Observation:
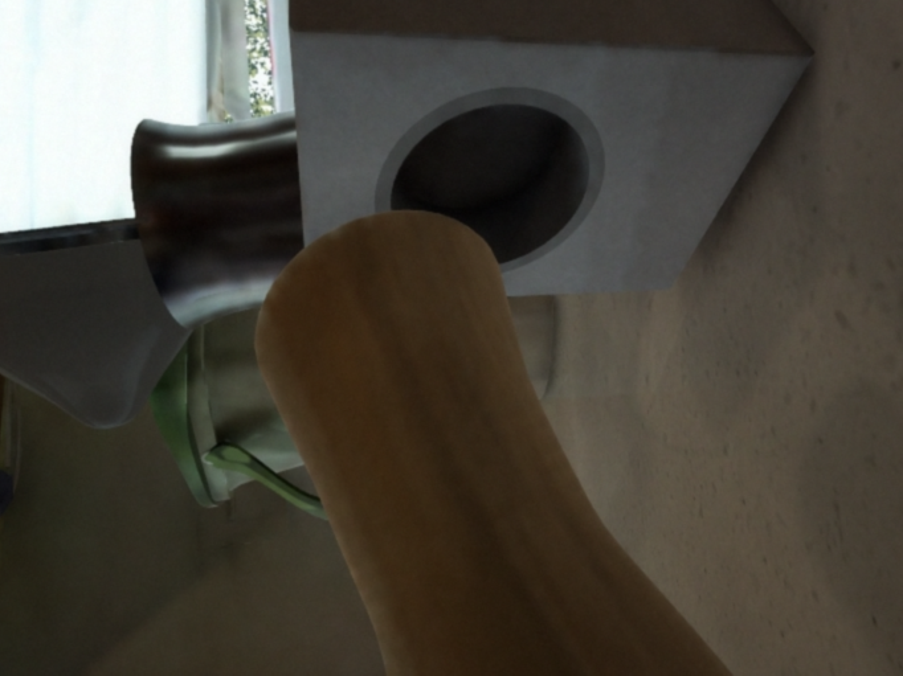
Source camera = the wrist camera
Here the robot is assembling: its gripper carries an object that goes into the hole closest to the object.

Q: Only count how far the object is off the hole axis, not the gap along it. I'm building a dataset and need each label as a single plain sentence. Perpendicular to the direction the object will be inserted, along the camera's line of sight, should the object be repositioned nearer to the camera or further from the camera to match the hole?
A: It should be repositioned further from the camera.
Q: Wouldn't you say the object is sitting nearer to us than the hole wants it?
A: Yes
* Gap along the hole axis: 29.5 mm
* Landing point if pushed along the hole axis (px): [361, 180]
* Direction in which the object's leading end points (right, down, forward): [-0.40, -0.72, 0.56]
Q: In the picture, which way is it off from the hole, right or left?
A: left
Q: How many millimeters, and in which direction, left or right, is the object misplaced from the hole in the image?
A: 25.1 mm, left
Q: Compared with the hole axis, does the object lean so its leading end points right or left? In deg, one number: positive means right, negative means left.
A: -14
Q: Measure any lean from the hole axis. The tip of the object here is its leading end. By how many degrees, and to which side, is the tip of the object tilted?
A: 14° to the left
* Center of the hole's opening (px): [490, 196]
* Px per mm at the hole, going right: 4.7
